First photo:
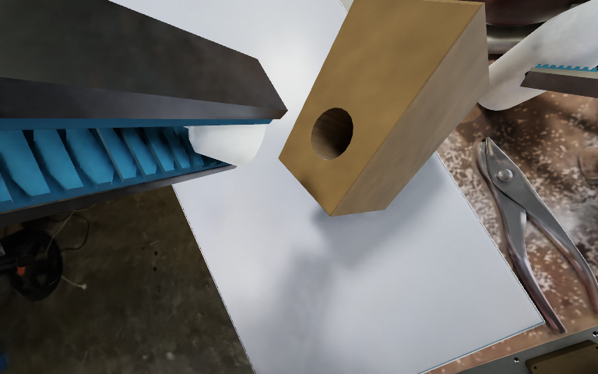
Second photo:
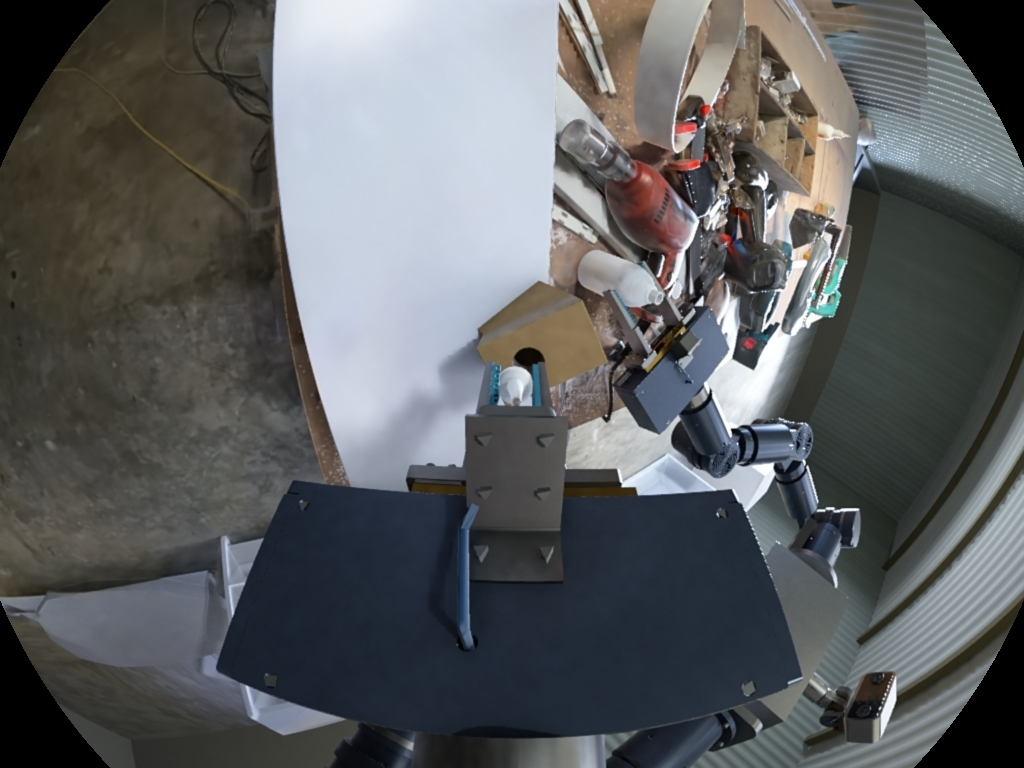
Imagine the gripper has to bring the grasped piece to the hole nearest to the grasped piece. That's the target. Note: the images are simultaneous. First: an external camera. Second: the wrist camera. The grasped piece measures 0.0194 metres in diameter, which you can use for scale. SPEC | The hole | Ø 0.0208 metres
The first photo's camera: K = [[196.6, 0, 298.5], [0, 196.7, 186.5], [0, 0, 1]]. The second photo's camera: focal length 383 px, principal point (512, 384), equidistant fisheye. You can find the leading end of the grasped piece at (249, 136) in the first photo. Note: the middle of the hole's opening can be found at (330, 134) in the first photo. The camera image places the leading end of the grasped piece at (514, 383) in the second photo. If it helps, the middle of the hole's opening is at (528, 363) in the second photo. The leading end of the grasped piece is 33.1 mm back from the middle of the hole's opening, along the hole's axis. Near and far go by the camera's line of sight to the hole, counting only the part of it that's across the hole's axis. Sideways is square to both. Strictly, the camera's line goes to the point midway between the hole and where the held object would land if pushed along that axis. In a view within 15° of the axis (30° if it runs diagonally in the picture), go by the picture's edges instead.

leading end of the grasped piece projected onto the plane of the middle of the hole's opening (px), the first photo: (318, 152)
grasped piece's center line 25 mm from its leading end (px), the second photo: (515, 388)

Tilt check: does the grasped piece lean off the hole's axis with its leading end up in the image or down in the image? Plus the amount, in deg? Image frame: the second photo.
down, 12°

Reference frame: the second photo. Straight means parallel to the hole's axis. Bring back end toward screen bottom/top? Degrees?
Toward screen bottom, 12°
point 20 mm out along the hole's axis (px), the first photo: (294, 121)
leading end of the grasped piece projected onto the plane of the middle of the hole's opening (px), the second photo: (515, 368)
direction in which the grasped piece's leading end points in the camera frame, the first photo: [0.74, 0.22, 0.63]

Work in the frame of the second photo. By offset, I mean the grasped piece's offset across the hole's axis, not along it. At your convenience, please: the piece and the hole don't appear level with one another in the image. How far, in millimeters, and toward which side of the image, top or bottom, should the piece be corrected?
Toward the top, 3.4 mm

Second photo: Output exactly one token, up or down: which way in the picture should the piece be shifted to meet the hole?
up
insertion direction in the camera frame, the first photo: [0.71, 0.03, 0.70]
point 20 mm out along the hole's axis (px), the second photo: (529, 371)

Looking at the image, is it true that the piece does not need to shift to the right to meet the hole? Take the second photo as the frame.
No
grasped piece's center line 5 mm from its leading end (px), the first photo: (234, 130)

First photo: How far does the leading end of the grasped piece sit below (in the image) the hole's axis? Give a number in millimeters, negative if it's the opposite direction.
8.7

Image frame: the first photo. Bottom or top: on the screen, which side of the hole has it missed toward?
bottom
